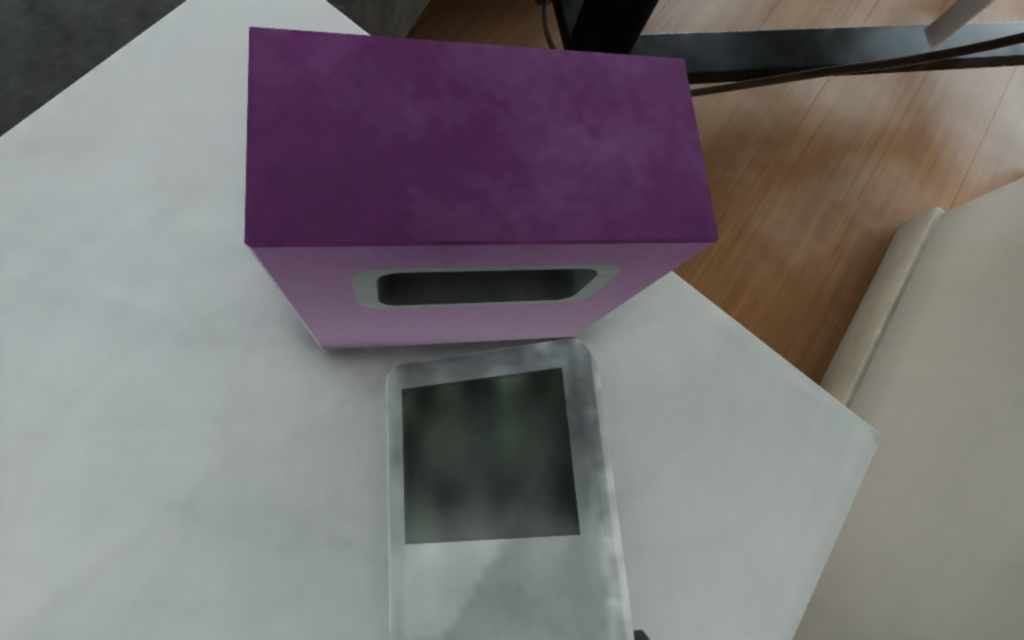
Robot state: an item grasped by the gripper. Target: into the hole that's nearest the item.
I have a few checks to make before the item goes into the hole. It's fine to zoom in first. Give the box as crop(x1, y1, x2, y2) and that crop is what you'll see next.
crop(250, 80, 810, 640)
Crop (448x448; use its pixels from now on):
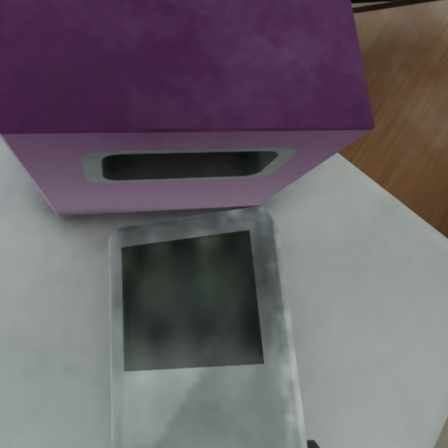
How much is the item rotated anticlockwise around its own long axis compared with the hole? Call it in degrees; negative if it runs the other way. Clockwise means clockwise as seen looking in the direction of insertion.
+28.0
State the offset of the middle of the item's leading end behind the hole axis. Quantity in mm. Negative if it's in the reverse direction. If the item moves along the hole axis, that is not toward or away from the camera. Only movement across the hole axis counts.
-6
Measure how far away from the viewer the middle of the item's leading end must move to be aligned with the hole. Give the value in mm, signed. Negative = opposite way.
+6
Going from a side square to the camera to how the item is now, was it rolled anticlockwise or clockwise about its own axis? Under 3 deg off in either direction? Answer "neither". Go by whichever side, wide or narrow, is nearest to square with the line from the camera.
Anticlockwise
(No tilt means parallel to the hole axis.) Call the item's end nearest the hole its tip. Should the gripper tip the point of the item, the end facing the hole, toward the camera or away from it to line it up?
Toward the camera
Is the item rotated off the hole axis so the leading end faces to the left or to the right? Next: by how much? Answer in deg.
Right, 0.8 deg
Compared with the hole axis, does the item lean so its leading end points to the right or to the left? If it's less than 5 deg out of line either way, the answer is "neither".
neither
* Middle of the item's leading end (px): [193, 221]
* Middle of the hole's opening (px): [188, 166]
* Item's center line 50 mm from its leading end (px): [209, 439]
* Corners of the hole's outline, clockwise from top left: [100, 154], [283, 150], [256, 175], [103, 180]
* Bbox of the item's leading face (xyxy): [108, 202, 275, 236]
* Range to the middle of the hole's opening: 11.9 cm
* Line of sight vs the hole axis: 73.3 deg
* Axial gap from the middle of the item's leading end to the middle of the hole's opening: 17 mm
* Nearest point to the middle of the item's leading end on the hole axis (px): [193, 225]
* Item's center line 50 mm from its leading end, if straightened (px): [211, 434]
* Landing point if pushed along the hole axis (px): [188, 160]
